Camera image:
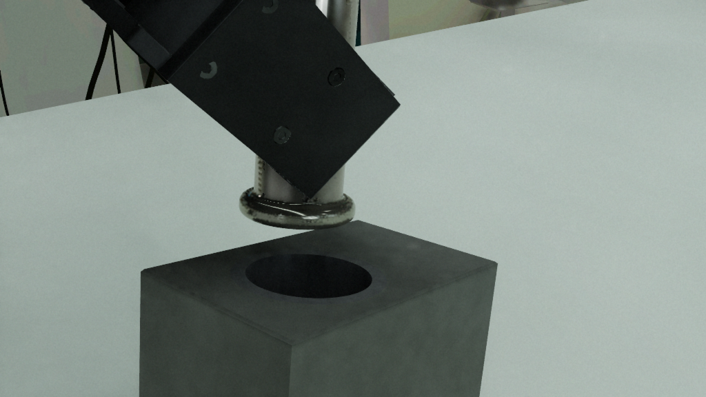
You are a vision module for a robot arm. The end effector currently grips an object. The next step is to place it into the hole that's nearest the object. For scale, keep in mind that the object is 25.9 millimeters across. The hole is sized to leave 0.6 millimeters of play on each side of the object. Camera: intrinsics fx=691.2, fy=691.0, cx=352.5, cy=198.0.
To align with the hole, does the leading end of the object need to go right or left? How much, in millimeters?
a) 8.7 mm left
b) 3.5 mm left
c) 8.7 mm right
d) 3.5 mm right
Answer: d
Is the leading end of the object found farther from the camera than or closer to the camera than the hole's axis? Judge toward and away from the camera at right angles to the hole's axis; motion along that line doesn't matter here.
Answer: farther
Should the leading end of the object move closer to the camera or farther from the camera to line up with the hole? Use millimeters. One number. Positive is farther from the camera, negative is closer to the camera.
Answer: -9.7
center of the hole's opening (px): (309, 274)
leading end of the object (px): (297, 215)
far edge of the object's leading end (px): (298, 201)
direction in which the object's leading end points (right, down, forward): [-0.08, 0.97, 0.23]
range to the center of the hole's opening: 14.8 cm
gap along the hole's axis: 10.2 mm
